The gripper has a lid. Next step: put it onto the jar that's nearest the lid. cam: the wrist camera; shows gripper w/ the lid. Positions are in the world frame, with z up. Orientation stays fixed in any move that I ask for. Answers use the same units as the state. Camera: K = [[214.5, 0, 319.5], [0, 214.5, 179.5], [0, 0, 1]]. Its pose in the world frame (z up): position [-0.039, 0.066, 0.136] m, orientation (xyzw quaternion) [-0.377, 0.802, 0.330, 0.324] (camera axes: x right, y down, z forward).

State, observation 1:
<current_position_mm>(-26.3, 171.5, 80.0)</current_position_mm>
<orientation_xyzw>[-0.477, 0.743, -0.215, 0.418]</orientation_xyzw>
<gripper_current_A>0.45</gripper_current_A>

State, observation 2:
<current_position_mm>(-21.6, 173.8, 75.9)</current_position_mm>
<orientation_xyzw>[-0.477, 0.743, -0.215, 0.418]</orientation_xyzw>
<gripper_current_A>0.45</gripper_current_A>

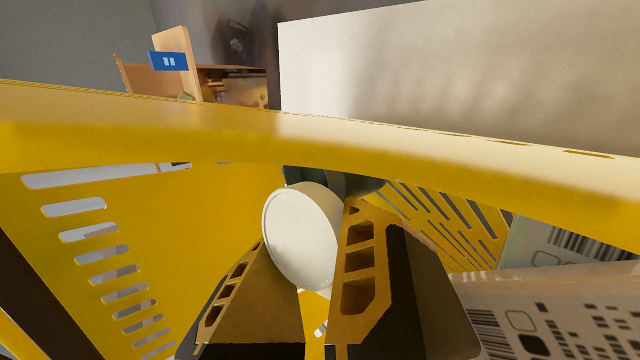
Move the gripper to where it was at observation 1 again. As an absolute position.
(-26.3, 171.5, 80.0)

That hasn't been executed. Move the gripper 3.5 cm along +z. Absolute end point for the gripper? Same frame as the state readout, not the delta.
(-21.6, 173.8, 110.9)

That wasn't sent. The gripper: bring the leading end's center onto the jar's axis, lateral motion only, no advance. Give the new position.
(7.0, 171.1, 75.9)

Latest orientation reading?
[-0.477, 0.743, -0.215, 0.418]
